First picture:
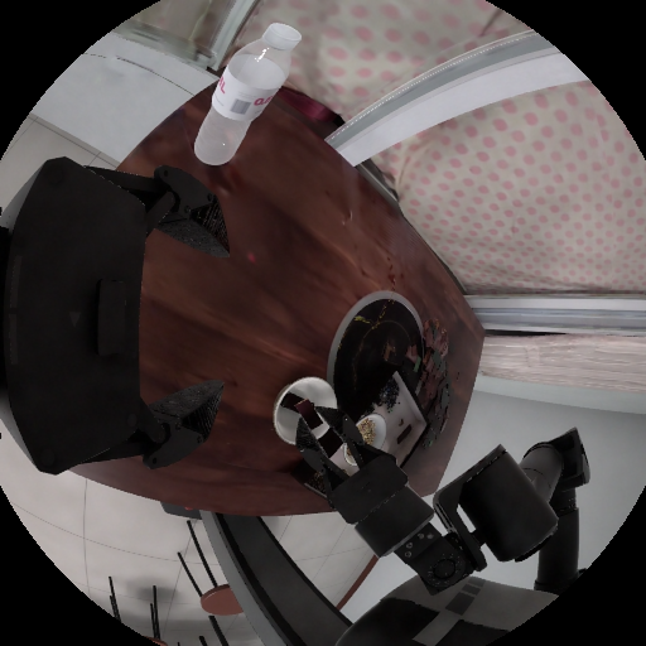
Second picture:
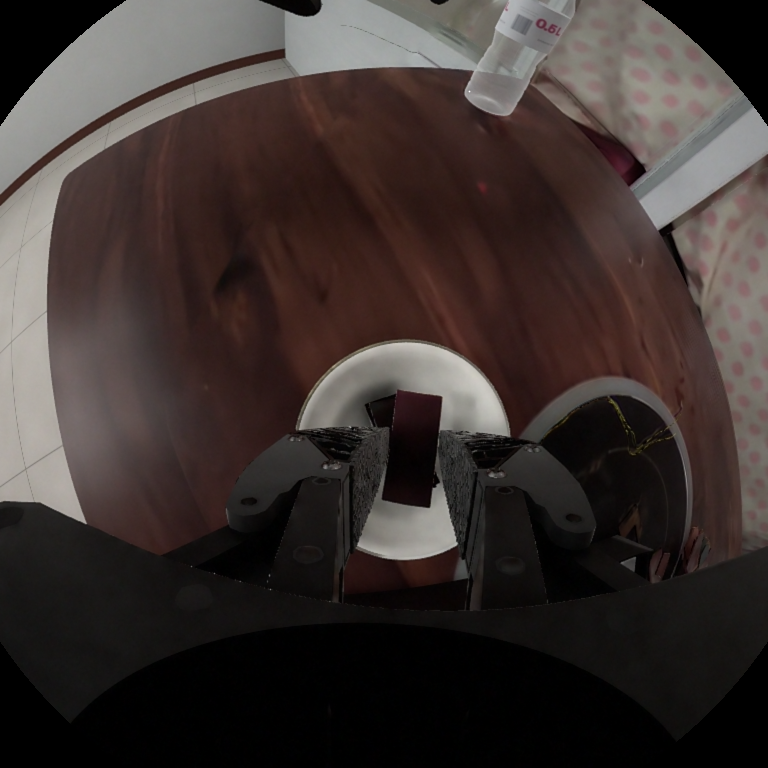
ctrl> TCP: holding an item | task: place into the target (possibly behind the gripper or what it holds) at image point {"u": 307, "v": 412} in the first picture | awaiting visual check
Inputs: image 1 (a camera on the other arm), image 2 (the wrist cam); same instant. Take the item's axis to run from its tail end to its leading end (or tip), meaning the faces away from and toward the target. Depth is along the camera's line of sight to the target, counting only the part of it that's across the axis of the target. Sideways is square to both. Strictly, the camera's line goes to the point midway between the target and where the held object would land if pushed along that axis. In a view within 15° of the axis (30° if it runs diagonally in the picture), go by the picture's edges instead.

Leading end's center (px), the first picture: (309, 414)
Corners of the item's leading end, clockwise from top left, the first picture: (294, 405), (307, 397), (323, 422), (311, 430)
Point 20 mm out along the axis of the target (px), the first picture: (314, 416)
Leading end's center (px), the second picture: (413, 448)
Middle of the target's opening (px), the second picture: (411, 450)
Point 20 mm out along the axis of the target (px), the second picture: (422, 451)
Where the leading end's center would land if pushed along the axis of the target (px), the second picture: (409, 448)
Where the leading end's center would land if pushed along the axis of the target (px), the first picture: (306, 412)
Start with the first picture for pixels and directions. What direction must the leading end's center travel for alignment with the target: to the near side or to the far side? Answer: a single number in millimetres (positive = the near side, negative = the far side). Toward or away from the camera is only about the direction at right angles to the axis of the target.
-1
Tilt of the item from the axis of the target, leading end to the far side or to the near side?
Far side
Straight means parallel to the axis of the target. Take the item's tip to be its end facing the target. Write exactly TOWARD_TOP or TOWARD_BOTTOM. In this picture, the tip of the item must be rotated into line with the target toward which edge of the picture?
TOWARD_BOTTOM
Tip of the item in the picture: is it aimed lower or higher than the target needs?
higher
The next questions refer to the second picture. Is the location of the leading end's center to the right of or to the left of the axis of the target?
Left
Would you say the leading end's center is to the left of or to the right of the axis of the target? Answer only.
Left
